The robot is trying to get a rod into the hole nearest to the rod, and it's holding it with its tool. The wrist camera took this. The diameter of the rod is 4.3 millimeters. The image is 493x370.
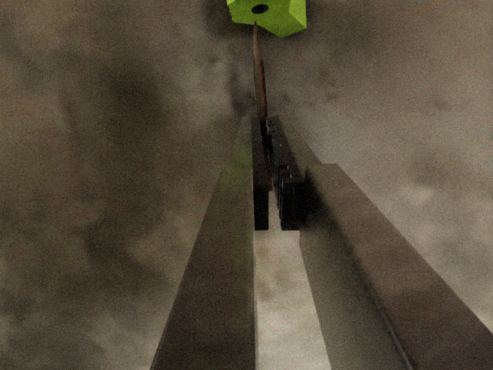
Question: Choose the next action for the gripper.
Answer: Shift the rod 2.2 mm to the right and 2.0 mm further from the camera. Then slide it straight in.
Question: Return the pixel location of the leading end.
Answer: [255, 21]
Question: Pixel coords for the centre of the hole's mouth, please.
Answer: [259, 9]
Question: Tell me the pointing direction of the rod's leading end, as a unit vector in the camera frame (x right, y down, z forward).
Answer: [-0.09, -0.98, -0.20]
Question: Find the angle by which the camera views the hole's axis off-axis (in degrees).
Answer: 64 deg
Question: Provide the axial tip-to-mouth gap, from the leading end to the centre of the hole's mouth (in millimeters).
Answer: 4.7 mm
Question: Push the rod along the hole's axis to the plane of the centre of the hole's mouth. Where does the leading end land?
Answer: [253, 7]
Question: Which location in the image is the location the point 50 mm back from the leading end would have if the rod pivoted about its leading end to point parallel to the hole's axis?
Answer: [266, 155]
